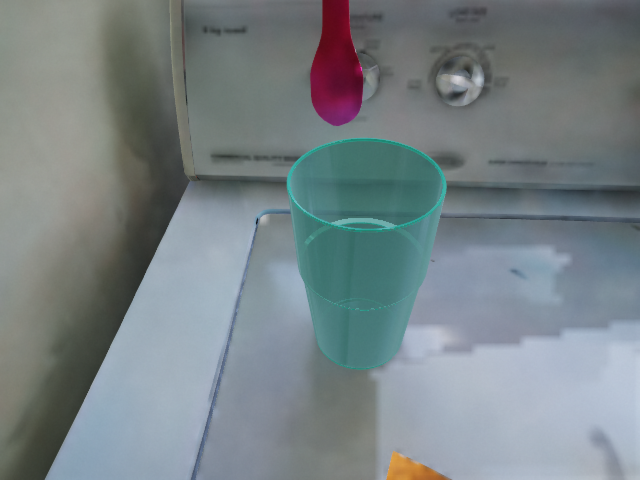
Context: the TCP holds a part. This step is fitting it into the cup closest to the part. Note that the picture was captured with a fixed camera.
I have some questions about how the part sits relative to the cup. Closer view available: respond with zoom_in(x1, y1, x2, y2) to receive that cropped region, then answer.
zoom_in(160, 0, 550, 390)
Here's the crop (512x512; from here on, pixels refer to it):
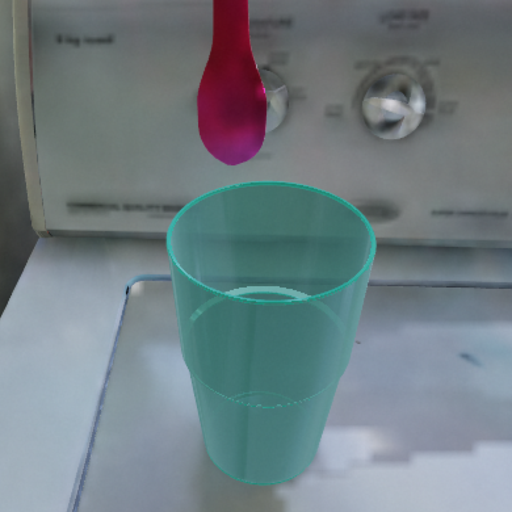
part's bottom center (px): [230, 164]
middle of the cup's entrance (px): [269, 234]
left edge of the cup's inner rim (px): [170, 232]
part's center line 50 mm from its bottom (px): [229, 29]
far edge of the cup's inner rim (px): [268, 182]
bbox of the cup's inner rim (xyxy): [170, 182, 371, 299]
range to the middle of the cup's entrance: 25.8 cm
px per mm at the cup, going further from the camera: 1.4
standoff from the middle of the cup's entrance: 32.8 mm
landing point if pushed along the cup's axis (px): [230, 235]
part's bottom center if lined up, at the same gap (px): [273, 163]
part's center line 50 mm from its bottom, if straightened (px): [230, 24]

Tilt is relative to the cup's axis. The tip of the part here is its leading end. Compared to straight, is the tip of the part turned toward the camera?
No

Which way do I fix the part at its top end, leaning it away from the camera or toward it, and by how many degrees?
Away from the camera, 5.0°
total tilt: 5.0 deg
